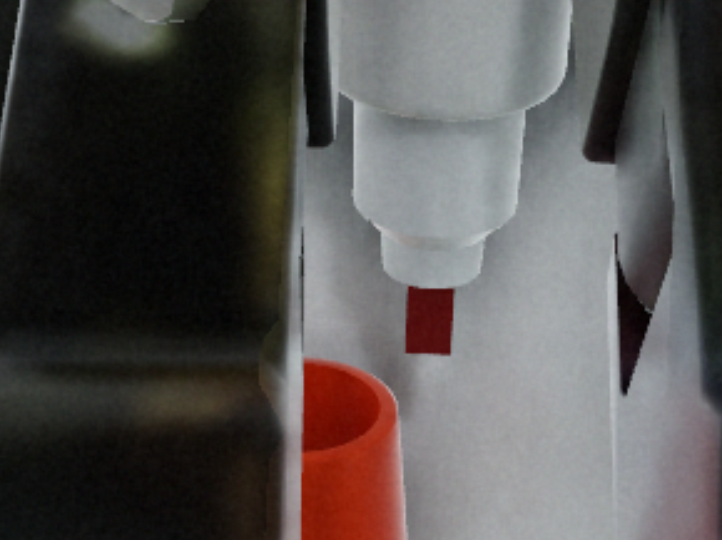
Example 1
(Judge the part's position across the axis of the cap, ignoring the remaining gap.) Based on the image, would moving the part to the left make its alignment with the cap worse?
No
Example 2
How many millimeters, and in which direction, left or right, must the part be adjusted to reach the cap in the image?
9.2 mm, left
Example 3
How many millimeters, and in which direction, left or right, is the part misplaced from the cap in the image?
9.2 mm, right
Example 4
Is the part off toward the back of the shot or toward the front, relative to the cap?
Toward the front
